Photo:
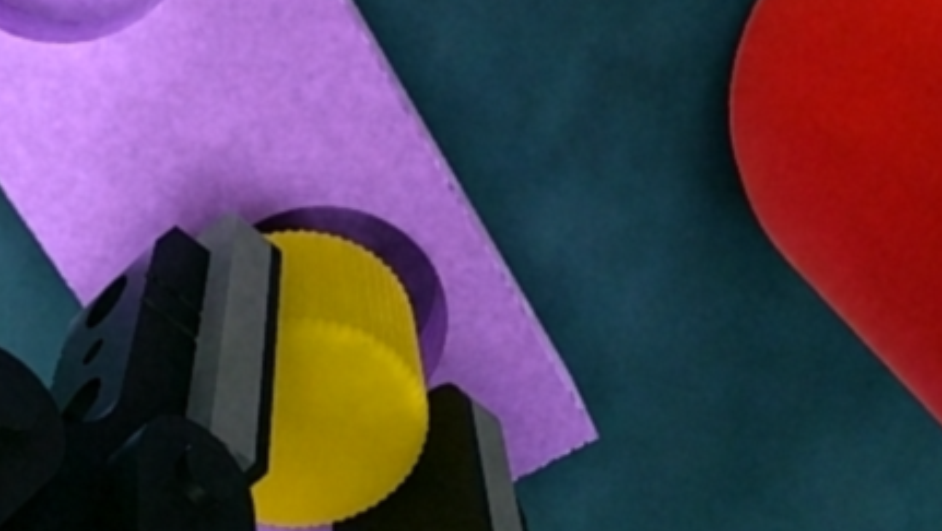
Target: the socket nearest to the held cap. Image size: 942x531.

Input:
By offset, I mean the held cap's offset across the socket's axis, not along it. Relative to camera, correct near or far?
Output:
Far
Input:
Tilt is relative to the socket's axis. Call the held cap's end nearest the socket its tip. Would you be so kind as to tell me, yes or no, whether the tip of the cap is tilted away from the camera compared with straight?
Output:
No
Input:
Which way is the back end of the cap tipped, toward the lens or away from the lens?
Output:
Away from the lens
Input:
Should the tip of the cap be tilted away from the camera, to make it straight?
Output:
Yes
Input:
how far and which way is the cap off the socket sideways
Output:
3.4 mm left
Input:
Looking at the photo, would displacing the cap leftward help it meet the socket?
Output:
No
